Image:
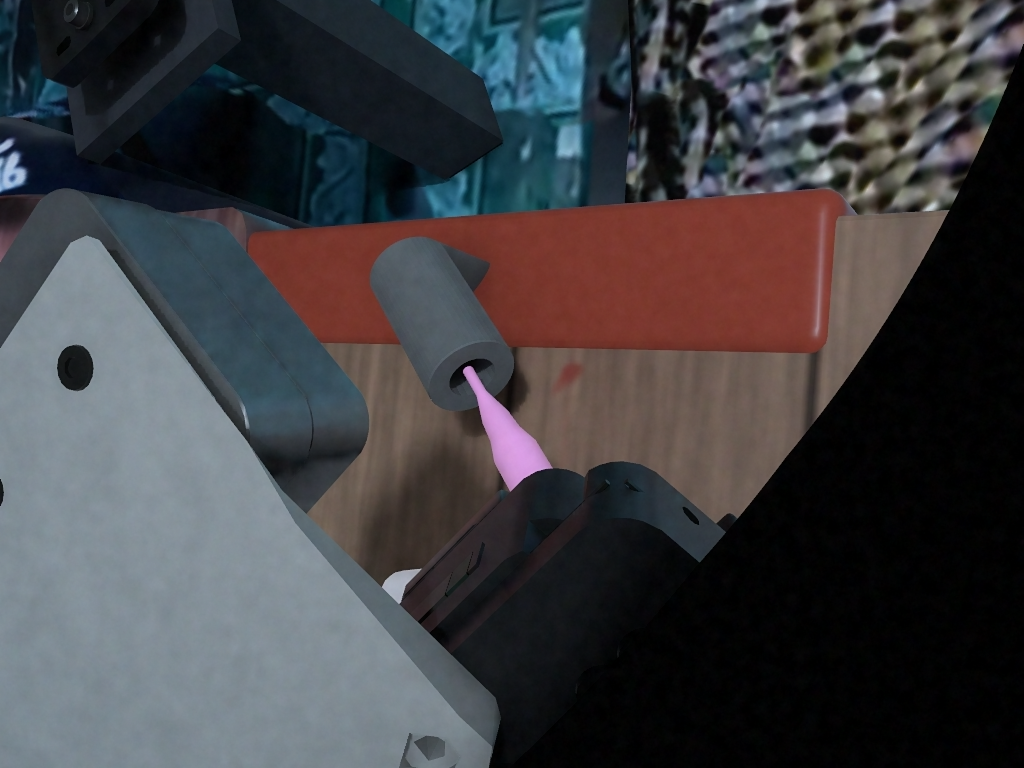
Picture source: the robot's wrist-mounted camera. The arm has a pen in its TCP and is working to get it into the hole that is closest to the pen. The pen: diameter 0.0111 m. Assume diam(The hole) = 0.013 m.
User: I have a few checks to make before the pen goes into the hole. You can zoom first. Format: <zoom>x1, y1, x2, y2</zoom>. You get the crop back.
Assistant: <zoom>380, 300, 560, 480</zoom>
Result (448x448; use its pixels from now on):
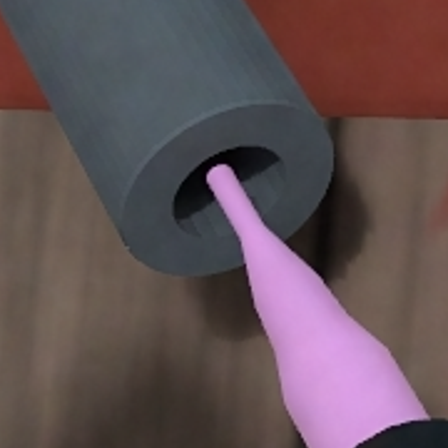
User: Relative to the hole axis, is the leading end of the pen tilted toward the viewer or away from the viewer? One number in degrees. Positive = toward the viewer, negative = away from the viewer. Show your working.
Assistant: Leading end at [219, 174]
30 mm back along its center line: [337, 380]
If it were straight, that would be at [340, 380]
The difference has a component of 2.1 px toward the viewer
At about 5.96 px/mm, that's 2.1 / 5.96 = 0.4 mm
Its tail end leans asin(0.4 / 30) = 1° that way, so its leading end points away from the viewer
Final answer: -1
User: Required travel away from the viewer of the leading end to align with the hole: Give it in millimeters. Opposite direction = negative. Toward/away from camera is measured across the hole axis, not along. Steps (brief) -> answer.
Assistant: Leading end at [219, 174], hole at [229, 192]
Gap along the axis ≈ 2.3 mm
Pushed straight in, it lands at [210, 160]
Its miss has a component of 37.0 px toward the viewer
Scale that way ≈ 6.18 px/mm
Offset = 37.0 / 6.18 = 6.0 mm
Final answer: 6.0
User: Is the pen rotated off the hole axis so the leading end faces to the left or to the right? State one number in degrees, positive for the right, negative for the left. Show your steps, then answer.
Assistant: Leading end at [219, 174]
30 mm back along its center line: [337, 380]
If it were straight, that would be at [340, 380]
The difference has a component of 2.3 px to the left
At about 10.51 px/mm, that's 2.3 / 10.51 = 0.2 mm
Its tail end leans asin(0.2 / 30) = 0° that way
Final answer: 0
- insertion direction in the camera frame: [-0.42, -0.66, 0.62]
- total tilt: 1°
